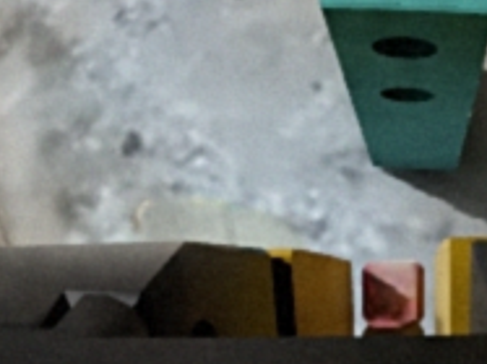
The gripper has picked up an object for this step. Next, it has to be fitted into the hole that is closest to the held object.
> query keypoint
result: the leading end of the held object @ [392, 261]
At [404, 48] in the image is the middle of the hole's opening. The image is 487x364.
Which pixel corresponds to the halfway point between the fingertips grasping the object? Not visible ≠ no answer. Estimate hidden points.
[394, 297]
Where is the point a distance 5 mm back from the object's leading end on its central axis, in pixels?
[393, 300]
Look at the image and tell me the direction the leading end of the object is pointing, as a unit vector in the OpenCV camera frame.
[-0.02, -1.00, -0.08]
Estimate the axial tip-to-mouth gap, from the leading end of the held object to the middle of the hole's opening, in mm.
28.5 mm
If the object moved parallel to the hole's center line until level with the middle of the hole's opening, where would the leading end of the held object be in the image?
[403, 52]
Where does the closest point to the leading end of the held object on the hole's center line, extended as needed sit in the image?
[393, 261]
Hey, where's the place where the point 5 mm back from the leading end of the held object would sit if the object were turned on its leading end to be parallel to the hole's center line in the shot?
[390, 300]
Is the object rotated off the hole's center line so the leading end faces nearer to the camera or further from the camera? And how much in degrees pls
Nearer, 6.2°
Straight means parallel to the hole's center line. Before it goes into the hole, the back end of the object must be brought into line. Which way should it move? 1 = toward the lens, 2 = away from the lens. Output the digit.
1
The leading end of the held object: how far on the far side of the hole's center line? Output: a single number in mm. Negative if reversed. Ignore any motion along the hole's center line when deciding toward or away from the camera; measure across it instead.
2.0
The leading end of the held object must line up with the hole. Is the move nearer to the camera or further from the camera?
Nearer
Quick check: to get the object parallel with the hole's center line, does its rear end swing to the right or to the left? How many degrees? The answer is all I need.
Left, 4.0°
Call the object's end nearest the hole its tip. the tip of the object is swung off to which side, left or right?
left
